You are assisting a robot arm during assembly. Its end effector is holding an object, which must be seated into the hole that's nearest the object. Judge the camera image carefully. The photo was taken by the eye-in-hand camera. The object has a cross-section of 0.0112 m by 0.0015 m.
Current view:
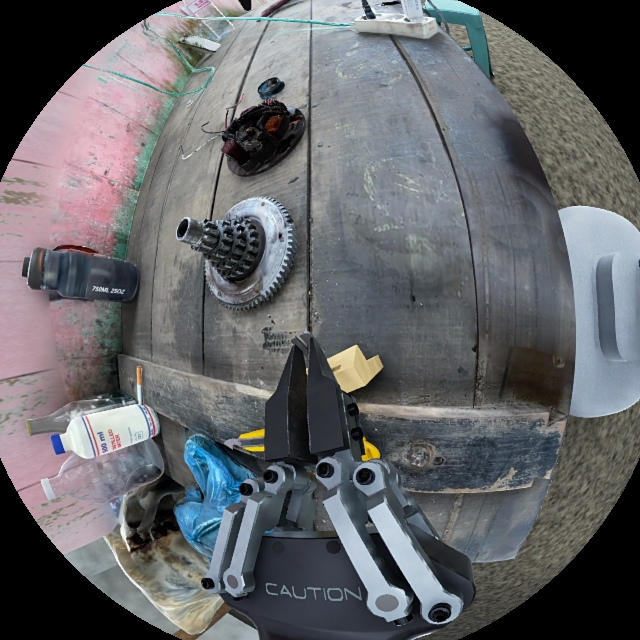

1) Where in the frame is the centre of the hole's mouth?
x=329, y=371
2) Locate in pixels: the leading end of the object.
x=317, y=355
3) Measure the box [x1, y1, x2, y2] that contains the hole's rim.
[316, 364, 341, 379]
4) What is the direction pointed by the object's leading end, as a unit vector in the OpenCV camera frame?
[0.51, 0.62, 0.59]
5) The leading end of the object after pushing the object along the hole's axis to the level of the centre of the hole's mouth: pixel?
x=328, y=371
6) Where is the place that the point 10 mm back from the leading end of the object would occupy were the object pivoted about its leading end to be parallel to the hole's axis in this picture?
x=307, y=340
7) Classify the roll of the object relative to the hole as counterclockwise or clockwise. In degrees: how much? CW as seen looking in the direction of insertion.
0°
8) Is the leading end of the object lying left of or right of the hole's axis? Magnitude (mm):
0.2 mm left
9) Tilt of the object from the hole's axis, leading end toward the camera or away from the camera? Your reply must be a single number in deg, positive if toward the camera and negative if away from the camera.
-27
